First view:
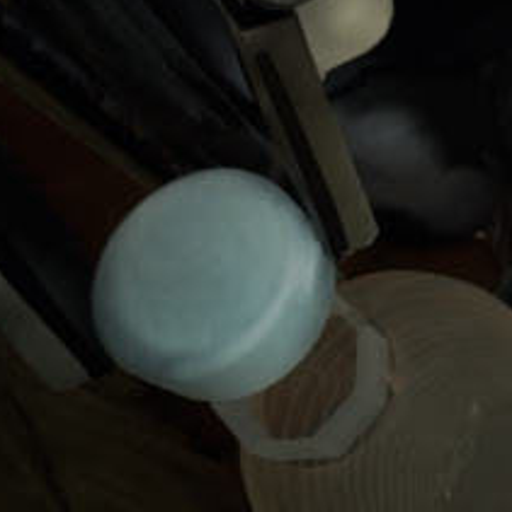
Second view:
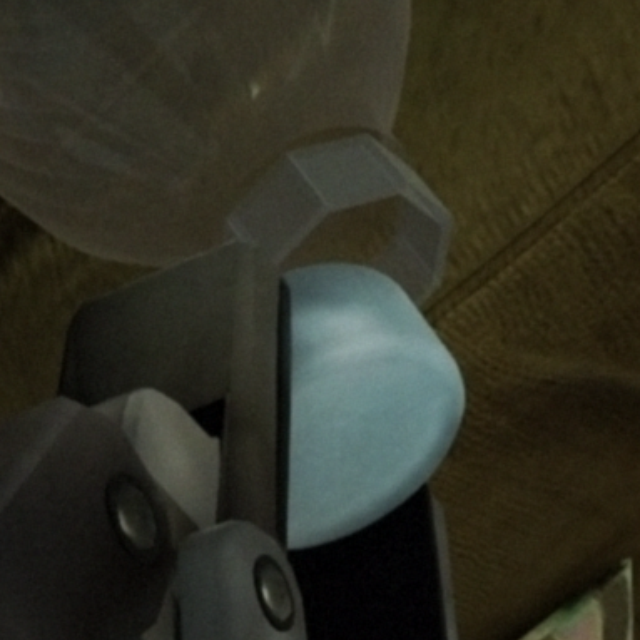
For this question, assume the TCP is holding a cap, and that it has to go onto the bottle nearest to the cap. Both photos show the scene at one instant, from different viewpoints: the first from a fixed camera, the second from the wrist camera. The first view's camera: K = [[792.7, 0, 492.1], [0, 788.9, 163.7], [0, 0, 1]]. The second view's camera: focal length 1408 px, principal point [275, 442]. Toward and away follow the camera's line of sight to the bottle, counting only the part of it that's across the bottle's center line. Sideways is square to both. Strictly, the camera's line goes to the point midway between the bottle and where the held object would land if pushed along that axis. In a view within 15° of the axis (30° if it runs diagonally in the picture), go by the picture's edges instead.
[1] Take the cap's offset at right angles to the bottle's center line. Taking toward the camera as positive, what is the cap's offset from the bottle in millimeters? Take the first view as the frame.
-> -10.9 mm
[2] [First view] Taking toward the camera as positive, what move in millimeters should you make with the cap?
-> 10.9 mm
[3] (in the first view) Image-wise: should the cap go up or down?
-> Down
